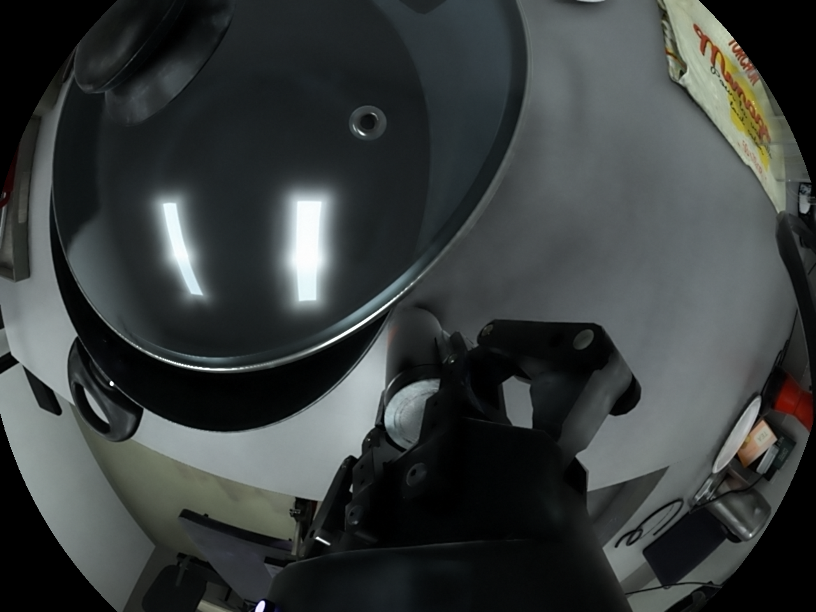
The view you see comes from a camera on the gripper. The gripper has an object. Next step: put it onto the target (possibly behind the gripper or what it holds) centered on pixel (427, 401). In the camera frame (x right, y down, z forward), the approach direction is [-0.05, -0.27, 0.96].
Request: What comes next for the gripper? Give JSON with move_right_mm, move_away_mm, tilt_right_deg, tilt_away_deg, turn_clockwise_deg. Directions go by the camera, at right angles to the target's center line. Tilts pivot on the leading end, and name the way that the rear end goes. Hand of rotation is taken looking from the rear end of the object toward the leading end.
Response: {"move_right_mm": -0.2, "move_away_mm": 0.4, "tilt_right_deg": 0, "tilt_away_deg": 0, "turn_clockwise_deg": 0}
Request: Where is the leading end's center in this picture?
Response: (428, 403)
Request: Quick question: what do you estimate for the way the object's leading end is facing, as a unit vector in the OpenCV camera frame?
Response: [-0.05, -0.27, 0.96]
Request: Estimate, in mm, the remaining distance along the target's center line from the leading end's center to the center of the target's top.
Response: 2 mm
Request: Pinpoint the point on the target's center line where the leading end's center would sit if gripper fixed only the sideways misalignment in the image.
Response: (427, 404)
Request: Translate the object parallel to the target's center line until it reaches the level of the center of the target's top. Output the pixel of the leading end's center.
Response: (427, 400)
